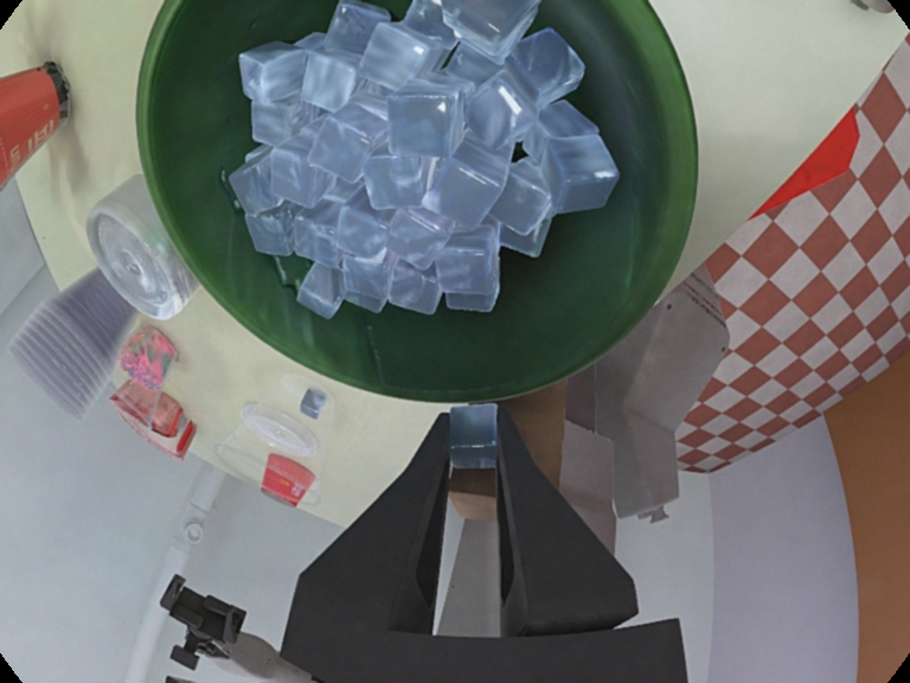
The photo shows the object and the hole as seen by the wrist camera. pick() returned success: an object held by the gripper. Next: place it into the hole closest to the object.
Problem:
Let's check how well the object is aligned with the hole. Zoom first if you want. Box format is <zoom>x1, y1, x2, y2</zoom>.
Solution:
<zoom>390, 360, 550, 520</zoom>
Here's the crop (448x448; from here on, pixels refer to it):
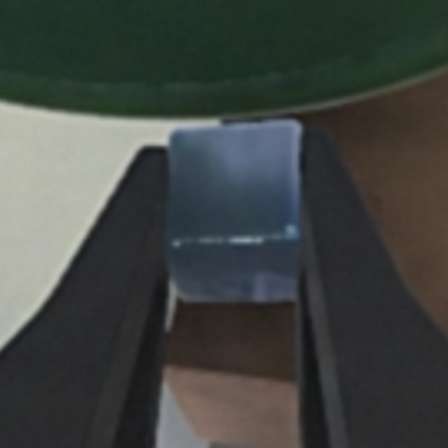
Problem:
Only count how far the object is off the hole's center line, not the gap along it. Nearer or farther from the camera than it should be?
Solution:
nearer
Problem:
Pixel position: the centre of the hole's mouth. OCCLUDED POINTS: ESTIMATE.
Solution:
[310, 245]
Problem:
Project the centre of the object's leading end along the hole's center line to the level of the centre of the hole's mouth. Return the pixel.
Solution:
[259, 274]
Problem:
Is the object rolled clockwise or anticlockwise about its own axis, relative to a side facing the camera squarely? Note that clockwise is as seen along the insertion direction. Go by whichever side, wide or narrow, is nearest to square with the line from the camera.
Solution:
clockwise
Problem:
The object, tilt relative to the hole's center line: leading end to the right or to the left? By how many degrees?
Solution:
right, 2°
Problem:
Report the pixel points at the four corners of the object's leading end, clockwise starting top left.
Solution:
[188, 190], [320, 184], [320, 303], [179, 307]
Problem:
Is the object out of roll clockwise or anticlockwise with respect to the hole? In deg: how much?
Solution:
anticlockwise, 9°
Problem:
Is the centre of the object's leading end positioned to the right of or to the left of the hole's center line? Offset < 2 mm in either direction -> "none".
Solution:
left
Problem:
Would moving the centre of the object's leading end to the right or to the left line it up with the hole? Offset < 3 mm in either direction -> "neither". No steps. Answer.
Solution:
right
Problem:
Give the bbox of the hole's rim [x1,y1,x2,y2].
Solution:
[230, 182, 387, 313]
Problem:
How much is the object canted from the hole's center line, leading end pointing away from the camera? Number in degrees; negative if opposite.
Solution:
1
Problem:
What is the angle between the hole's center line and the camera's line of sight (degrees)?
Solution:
28°
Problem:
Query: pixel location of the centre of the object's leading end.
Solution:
[251, 244]
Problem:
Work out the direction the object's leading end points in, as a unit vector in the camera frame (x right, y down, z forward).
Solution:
[0.20, 0.67, 0.72]
